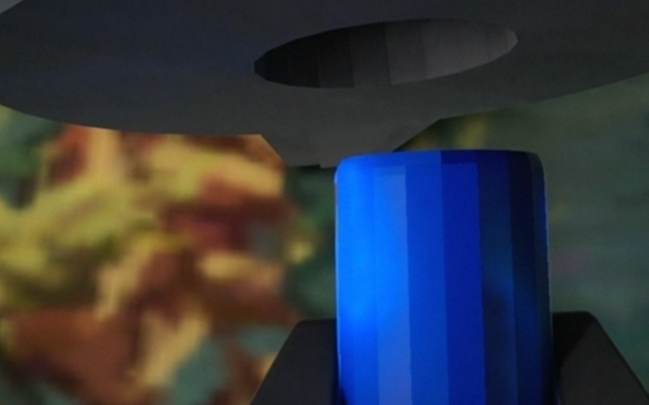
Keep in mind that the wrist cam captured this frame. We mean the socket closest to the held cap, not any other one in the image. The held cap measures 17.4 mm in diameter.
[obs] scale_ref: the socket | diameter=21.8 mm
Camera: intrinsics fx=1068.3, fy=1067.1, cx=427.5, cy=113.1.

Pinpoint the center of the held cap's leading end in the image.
[439, 159]

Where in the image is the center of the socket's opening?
[386, 57]

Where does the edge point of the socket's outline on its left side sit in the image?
[254, 72]

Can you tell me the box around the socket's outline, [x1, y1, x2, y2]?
[254, 18, 516, 88]

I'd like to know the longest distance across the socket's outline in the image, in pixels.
264 px

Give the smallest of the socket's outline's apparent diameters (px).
63 px

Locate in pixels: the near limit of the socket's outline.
[379, 21]

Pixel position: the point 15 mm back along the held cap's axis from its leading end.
[445, 341]

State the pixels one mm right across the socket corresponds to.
12.0

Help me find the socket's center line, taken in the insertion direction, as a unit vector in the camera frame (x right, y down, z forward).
[-0.12, -0.98, 0.18]

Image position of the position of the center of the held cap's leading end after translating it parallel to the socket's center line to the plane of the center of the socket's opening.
[427, 57]

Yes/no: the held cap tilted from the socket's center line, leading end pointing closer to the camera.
yes

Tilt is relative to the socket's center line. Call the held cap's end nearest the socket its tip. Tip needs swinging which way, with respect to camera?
Away from the camera.

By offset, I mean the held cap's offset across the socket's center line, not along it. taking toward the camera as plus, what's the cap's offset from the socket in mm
-1.9 mm

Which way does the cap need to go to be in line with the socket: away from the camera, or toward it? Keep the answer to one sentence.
It needs to go toward the camera.

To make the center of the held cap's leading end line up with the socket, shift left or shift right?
left

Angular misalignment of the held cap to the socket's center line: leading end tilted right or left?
right

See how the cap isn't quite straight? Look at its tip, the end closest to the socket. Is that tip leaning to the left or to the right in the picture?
Right

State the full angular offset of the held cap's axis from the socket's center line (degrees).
6°
